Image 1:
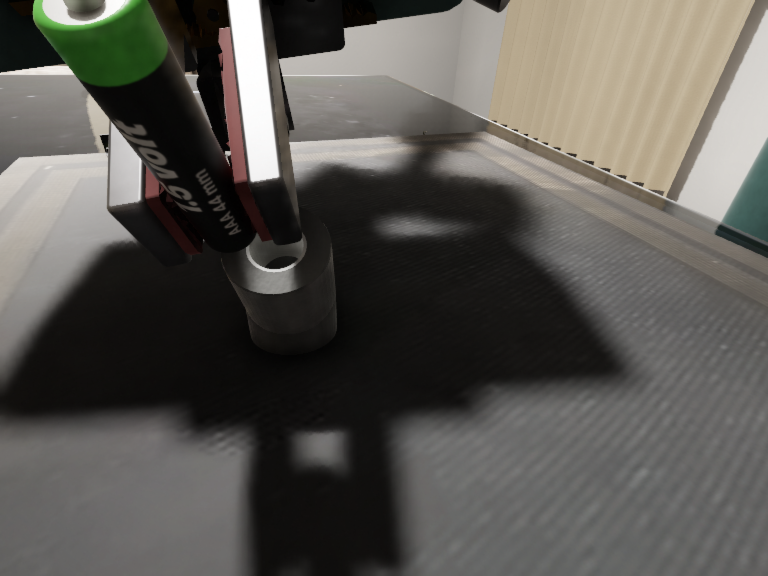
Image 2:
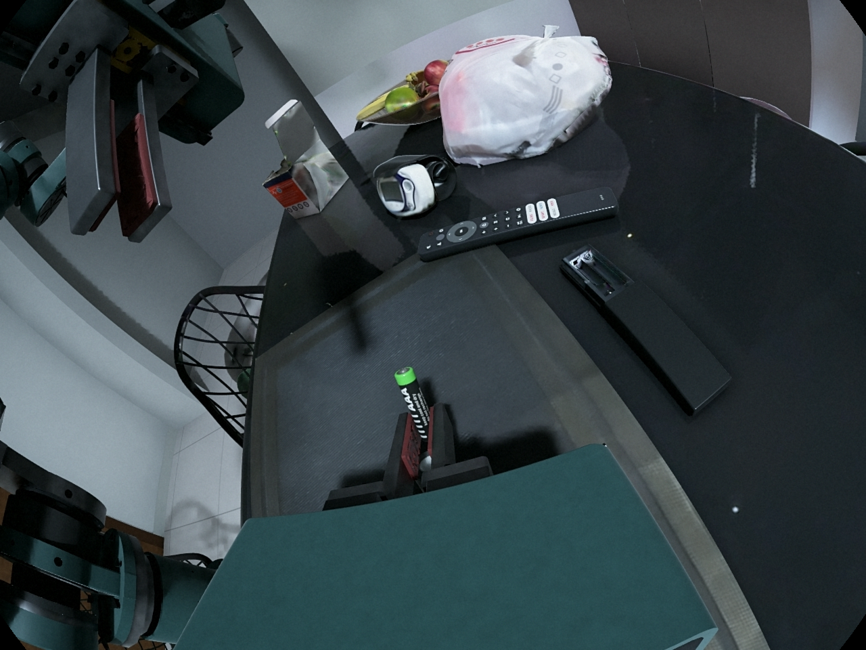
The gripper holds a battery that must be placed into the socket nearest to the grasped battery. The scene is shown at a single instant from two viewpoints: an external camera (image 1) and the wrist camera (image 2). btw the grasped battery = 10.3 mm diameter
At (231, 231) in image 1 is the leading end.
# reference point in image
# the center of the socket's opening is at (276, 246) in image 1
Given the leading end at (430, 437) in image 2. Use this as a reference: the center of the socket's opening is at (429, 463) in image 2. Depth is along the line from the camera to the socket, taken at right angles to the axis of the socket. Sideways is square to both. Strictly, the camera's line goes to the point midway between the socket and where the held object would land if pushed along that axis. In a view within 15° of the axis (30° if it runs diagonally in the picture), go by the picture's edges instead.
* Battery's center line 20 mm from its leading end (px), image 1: (188, 161)
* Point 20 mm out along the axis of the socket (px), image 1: (258, 187)
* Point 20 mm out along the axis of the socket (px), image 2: (415, 438)
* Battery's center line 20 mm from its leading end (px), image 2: (418, 408)
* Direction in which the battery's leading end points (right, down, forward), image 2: [0.33, 0.91, 0.24]
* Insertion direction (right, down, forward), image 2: [0.39, 0.87, 0.30]
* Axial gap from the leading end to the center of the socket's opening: 14 mm
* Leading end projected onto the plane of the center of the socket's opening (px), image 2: (440, 454)
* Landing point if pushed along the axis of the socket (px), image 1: (248, 268)
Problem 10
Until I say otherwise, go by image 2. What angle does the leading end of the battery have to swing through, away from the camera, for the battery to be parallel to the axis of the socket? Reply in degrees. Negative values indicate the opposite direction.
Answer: 3
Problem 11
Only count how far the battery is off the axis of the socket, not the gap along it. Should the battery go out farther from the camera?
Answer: No
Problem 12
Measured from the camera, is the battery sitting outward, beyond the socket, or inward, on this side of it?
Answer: Outward
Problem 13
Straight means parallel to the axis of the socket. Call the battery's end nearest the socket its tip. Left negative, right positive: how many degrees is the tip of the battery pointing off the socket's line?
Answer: -5°
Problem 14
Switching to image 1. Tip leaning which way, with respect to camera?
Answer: Away from the camera.
